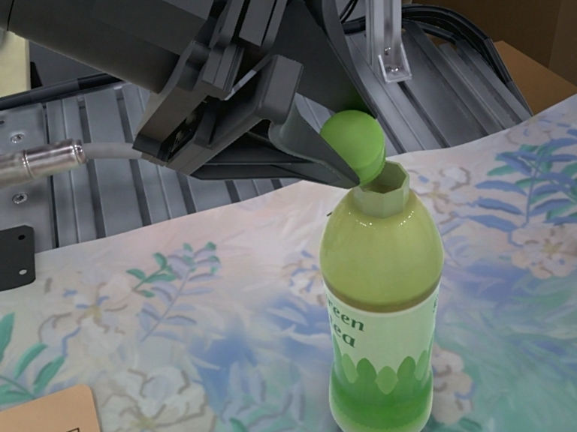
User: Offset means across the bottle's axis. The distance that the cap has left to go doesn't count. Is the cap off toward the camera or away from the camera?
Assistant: away from the camera

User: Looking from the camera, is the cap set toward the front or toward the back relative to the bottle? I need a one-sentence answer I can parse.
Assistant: It is set toward the back.

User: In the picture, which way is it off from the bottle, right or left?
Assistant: left

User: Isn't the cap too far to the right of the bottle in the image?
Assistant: No

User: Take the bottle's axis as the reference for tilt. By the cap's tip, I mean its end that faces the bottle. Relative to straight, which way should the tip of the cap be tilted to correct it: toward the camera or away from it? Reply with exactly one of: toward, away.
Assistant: toward

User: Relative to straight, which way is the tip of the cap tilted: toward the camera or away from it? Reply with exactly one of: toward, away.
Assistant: away
